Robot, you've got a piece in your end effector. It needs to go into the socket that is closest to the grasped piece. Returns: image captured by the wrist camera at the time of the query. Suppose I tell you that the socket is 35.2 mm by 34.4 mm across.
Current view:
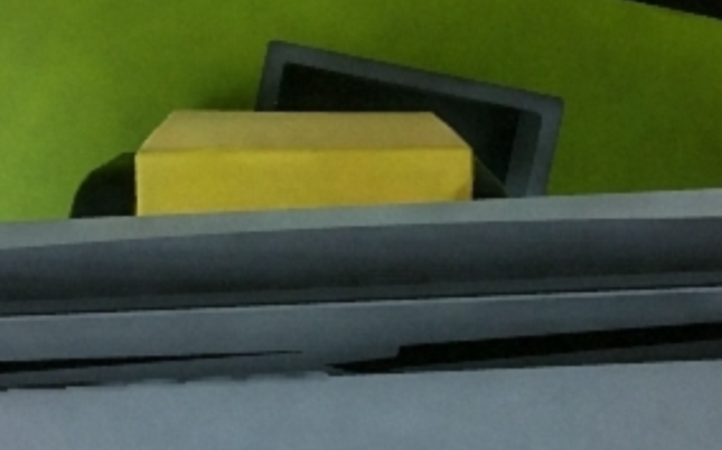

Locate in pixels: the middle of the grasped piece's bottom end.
[305, 238]
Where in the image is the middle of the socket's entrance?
[388, 215]
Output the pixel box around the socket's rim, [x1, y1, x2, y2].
[232, 59, 549, 362]
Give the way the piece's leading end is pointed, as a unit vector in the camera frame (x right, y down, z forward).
[-0.01, -0.16, 0.99]
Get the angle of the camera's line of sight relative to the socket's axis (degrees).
13°
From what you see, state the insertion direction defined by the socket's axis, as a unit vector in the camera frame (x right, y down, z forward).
[0.00, -0.17, 0.98]
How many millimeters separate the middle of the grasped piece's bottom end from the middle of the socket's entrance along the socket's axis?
Unclear when looking along the axis: about 0 to 10 mm. A look from the side would help.
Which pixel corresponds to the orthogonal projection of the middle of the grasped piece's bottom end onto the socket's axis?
[389, 220]
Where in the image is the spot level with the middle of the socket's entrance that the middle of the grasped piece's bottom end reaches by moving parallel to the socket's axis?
[305, 232]
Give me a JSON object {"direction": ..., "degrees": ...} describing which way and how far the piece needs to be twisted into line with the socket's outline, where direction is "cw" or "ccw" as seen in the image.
{"direction": "cw", "degrees": 11}
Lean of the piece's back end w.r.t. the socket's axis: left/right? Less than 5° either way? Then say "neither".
neither
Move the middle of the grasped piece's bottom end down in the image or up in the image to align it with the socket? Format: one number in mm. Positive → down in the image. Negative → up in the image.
-2.3
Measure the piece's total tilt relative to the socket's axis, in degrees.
1°
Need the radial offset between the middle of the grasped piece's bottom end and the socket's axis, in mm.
11.1 mm
